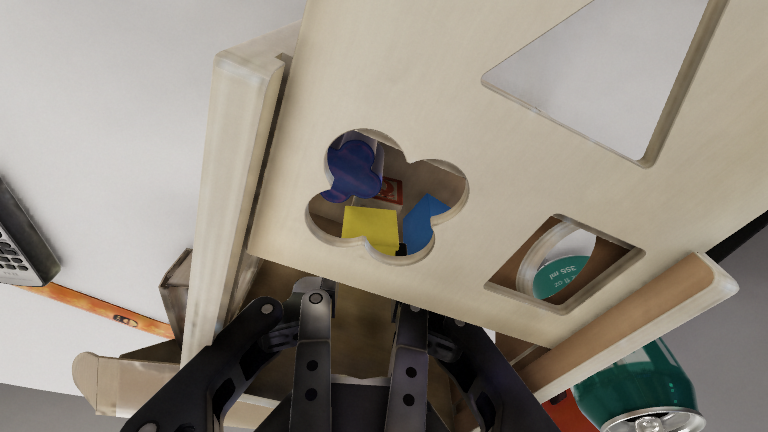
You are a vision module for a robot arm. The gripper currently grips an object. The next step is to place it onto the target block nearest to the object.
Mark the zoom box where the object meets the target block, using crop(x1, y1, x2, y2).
crop(300, 170, 410, 280)
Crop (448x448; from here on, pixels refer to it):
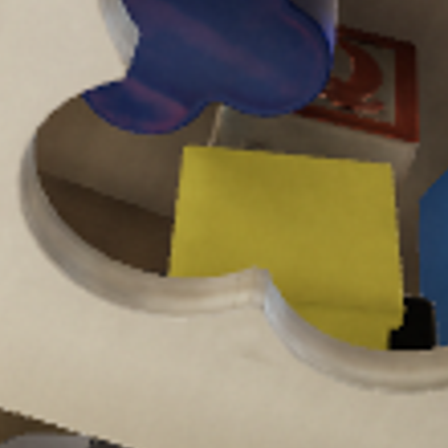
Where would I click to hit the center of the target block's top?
(299, 198)
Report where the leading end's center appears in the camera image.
(277, 231)
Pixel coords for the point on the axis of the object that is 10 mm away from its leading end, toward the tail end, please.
(276, 277)
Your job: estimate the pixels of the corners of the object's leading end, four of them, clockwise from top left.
(183, 142), (392, 162), (361, 310), (171, 293)
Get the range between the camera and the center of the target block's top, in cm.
19.8 cm
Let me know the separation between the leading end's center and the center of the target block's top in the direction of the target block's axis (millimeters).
8.4 mm
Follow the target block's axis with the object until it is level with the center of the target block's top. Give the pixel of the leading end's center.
(281, 197)
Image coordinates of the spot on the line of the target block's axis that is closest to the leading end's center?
(296, 232)
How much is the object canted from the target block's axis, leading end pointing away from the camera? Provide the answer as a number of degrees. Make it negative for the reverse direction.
-2.5
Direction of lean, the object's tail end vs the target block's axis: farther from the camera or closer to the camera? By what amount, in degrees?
Farther, 2.5°
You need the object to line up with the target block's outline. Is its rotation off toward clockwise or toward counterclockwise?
It's off toward counterclockwise.
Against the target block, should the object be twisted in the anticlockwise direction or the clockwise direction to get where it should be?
clockwise
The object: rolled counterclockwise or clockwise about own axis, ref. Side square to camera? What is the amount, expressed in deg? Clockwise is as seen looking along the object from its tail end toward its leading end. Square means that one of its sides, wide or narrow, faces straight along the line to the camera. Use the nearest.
Clockwise, 5.2°
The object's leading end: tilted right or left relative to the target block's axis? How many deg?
Left, 3.5°
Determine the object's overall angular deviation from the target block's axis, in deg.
4.3°
